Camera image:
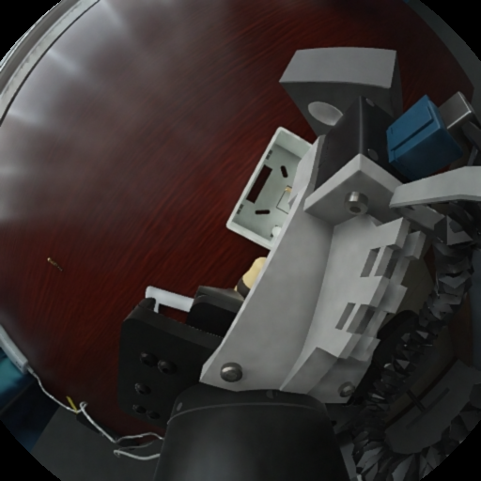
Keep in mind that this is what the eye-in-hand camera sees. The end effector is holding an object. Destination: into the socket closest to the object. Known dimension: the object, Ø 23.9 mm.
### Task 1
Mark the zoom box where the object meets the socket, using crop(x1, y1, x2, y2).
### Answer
crop(140, 30, 440, 330)
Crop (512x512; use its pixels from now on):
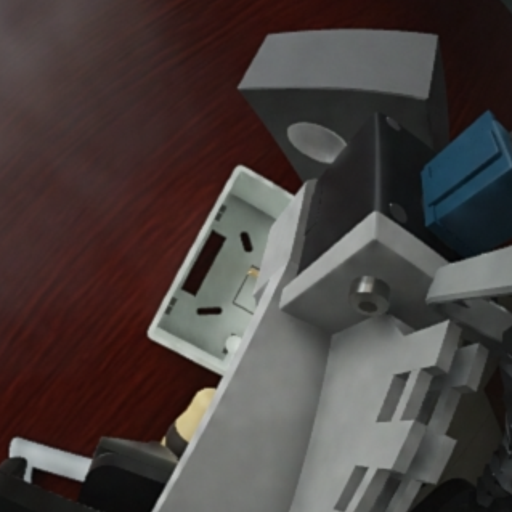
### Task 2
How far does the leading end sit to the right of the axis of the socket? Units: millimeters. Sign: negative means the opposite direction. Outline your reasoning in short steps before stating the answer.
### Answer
Leading end at (220, 394), socket at (318, 143)
Gap along the axis ≈ 111.5 mm
Pushed straight in, it lands at (330, 149)
Its miss has a component of 13.4 px to the right
Scale that way ≈ 2.42 px/mm
Offset = 13.4 / 2.42 = 5.5 mm
Final answer: 5.5
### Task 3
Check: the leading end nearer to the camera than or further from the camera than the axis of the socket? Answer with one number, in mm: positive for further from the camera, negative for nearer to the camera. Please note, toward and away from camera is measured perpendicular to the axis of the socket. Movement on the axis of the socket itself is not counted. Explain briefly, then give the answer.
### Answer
Leading end at (220, 394), socket at (318, 143)
Gap along the axis ≈ 111.5 mm
Pushed straight in, it lands at (330, 149)
Its miss has a component of 0.2 px nearer to the camera
Scale that way ≈ 1.21 px/mm
Offset = 0.2 / 1.21 = 0.2 mm
Final answer: -0.2
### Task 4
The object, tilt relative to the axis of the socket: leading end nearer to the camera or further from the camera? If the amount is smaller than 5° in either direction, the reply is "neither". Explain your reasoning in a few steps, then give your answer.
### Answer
If it were straight, the object would be seen about 100° from end-on
It's seen about 114° from end-on
Its rear end leans 114 - 100 = 14° further from the camera, so its leading end points nearer to the camera
Final answer: Nearer
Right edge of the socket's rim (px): (346, 156)
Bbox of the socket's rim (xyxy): [290, 124, 346, 161]
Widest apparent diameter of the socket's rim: 61 px
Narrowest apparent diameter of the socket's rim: 30 px
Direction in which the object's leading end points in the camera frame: [0.38, -0.84, -0.39]
